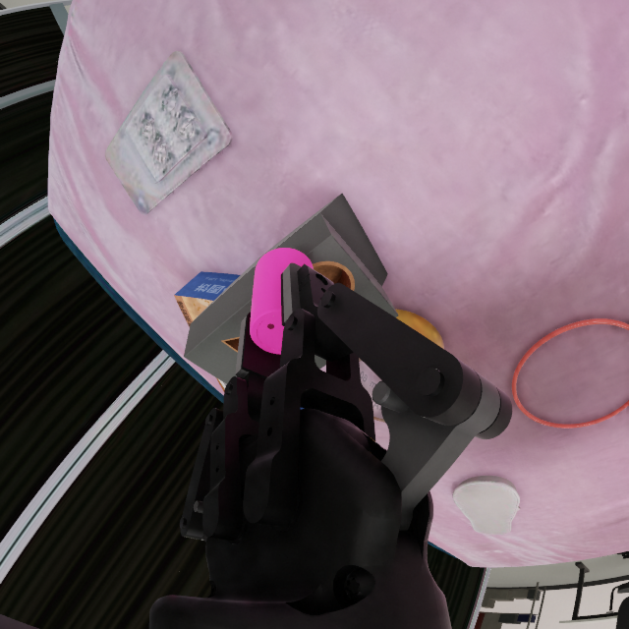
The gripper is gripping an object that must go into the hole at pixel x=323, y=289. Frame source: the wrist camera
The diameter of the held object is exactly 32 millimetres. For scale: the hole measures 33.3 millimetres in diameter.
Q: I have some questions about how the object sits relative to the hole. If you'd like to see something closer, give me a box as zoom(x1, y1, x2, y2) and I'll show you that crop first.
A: zoom(130, 140, 360, 370)
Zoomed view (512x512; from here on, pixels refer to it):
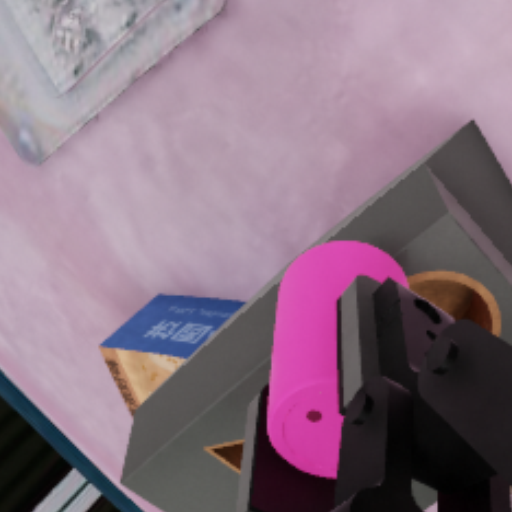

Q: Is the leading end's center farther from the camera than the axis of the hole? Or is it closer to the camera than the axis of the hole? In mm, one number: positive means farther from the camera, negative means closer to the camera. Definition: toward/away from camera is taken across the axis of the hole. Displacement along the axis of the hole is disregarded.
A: -20.5

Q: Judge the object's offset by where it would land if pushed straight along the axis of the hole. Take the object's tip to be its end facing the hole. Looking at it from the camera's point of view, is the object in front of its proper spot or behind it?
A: front

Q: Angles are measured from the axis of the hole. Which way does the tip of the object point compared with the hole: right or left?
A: Right

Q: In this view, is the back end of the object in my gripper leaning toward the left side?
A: Yes

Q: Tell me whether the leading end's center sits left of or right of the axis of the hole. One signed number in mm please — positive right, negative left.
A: -19.3

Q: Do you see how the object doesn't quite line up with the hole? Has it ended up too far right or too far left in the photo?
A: It's ended up too far left.

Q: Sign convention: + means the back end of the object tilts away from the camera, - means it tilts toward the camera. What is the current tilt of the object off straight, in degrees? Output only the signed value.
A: +2

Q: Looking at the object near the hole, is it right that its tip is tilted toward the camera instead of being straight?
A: Yes
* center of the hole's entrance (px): (431, 333)
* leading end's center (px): (344, 298)
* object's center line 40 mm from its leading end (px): (341, 407)
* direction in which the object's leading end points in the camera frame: [-0.06, -0.64, 0.76]
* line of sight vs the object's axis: 33 degrees
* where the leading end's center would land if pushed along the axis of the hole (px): (342, 286)
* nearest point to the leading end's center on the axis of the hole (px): (435, 345)
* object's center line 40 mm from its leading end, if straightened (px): (360, 398)
